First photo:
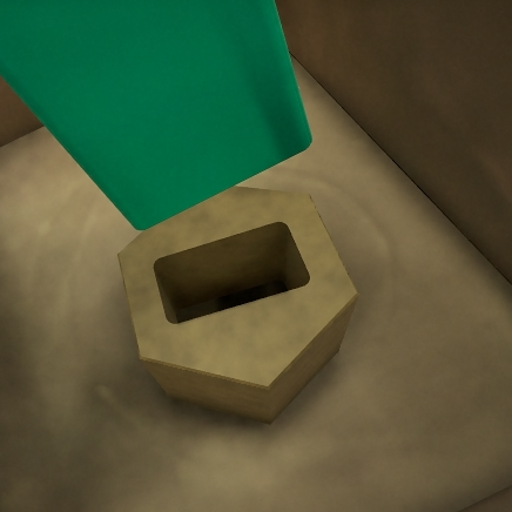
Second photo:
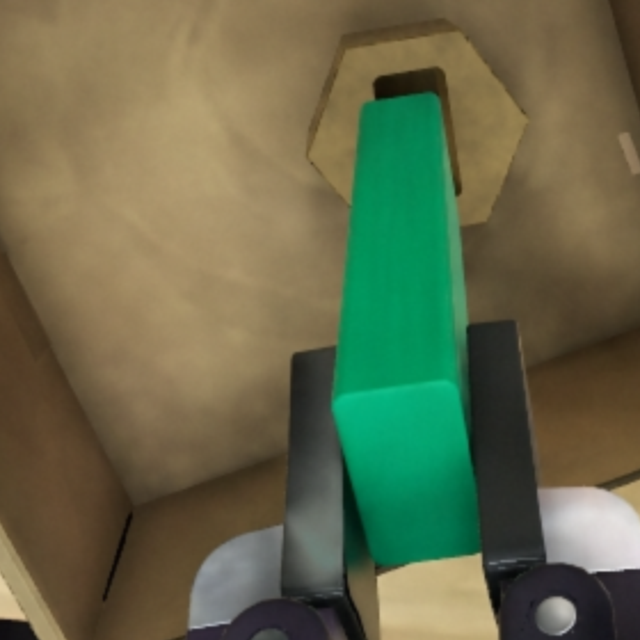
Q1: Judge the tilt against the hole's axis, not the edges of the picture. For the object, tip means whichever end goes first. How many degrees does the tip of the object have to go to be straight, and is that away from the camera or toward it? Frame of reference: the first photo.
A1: 4°, away from the camera
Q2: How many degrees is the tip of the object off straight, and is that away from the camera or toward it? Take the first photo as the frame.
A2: 4°, toward the camera
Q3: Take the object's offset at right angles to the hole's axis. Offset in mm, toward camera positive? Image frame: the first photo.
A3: -3.9 mm
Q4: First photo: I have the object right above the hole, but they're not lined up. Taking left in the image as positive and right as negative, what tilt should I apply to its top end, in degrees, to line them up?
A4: -14°
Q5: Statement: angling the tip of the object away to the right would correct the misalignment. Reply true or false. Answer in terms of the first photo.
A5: false
